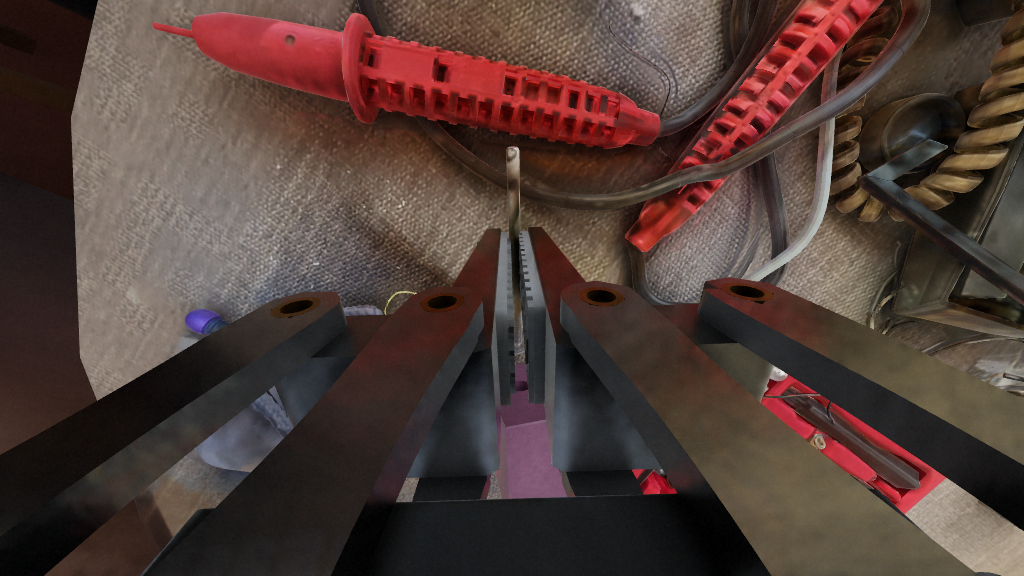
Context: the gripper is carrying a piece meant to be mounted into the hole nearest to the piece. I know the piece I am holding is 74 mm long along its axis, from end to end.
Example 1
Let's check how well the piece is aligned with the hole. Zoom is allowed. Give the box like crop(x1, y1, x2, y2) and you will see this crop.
crop(410, 190, 630, 410)
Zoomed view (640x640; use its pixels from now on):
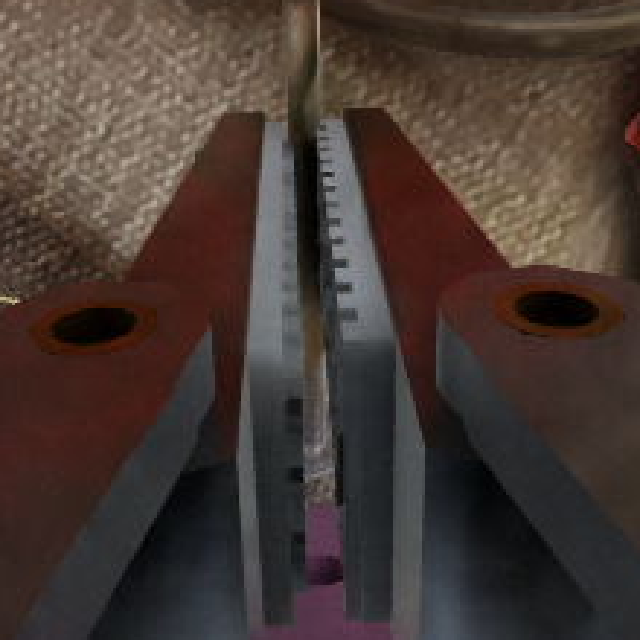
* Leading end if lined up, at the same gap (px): (317, 442)
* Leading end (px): (313, 466)
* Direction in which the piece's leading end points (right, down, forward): [0.03, 0.85, 0.52]
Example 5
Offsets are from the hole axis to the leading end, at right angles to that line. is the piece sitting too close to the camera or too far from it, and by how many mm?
too close to the camera, 8.2 mm
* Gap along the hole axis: 20.4 mm
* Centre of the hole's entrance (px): (320, 570)
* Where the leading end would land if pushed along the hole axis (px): (316, 601)
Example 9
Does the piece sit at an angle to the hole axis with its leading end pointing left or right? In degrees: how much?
0.2° left
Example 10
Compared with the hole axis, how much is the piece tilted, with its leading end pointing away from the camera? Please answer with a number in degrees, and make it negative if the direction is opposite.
18.0
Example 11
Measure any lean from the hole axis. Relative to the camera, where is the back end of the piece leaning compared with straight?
Toward the camera
